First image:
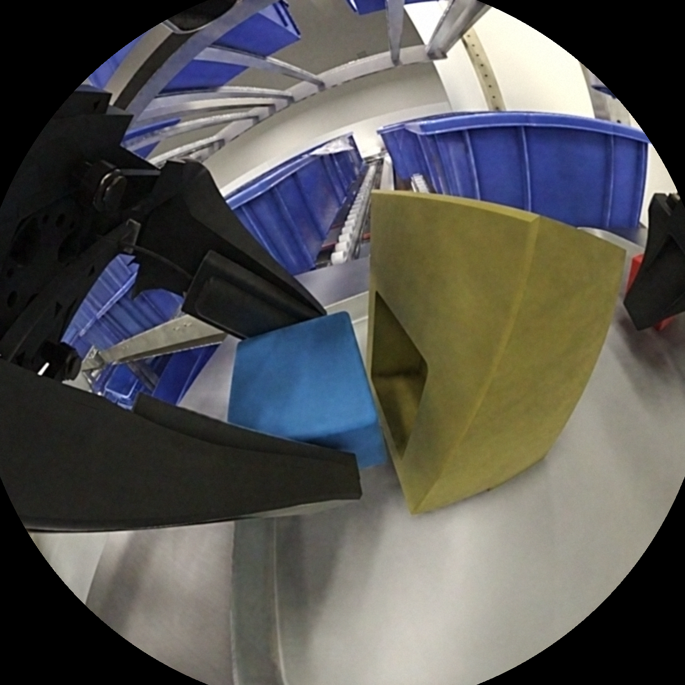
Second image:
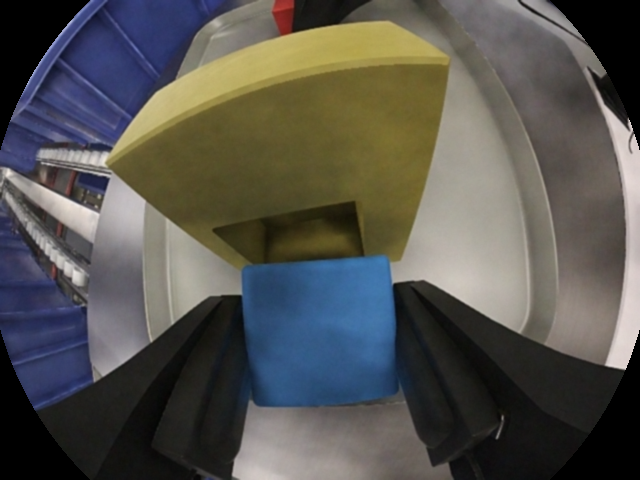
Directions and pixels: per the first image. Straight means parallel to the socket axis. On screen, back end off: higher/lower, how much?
Lower, 7°
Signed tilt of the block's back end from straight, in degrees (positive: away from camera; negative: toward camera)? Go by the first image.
+11°
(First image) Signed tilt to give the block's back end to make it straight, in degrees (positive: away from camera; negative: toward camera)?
-11°
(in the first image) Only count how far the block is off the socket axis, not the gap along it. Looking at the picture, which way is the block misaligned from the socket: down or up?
Down
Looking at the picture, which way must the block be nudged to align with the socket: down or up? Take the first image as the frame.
Up
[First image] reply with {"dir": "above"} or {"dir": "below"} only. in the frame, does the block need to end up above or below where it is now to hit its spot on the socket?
{"dir": "above"}
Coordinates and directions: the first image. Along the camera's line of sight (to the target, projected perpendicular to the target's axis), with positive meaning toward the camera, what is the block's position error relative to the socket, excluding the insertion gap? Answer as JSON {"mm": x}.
{"mm": 2.4}
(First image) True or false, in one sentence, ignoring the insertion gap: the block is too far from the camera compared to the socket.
False, it is not too far from the camera.
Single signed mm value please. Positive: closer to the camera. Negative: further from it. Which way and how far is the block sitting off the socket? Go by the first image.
2.4
